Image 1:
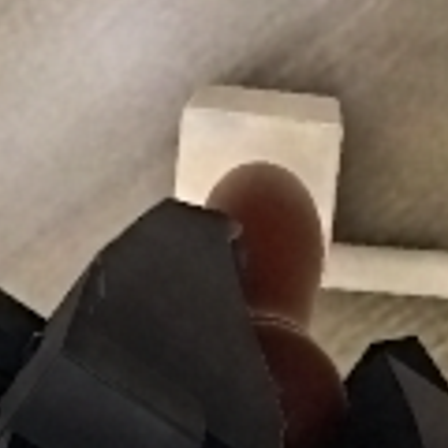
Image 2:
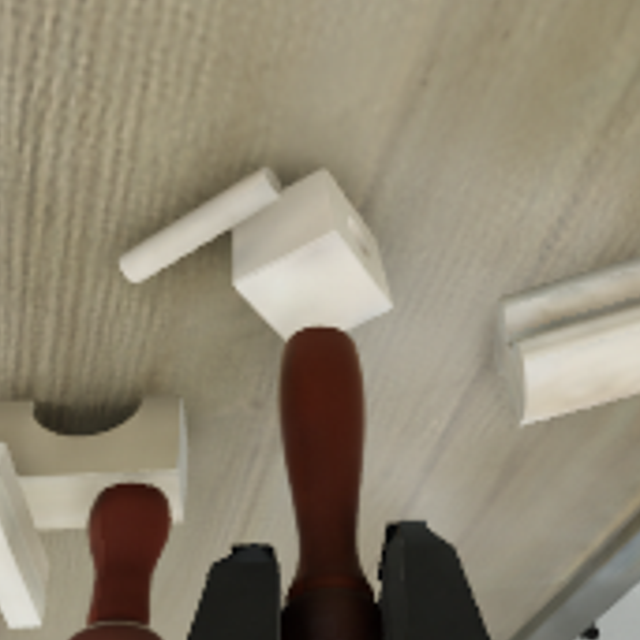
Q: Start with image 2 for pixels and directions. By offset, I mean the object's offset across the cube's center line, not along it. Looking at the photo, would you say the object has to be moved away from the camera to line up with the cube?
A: No
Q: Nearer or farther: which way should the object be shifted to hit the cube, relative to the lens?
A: Nearer
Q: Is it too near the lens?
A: No
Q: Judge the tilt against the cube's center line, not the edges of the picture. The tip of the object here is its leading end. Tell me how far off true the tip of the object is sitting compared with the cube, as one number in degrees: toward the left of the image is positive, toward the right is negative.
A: -3°
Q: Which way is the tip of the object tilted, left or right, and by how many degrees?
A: Right, 3 degrees
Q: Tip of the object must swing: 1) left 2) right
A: 1
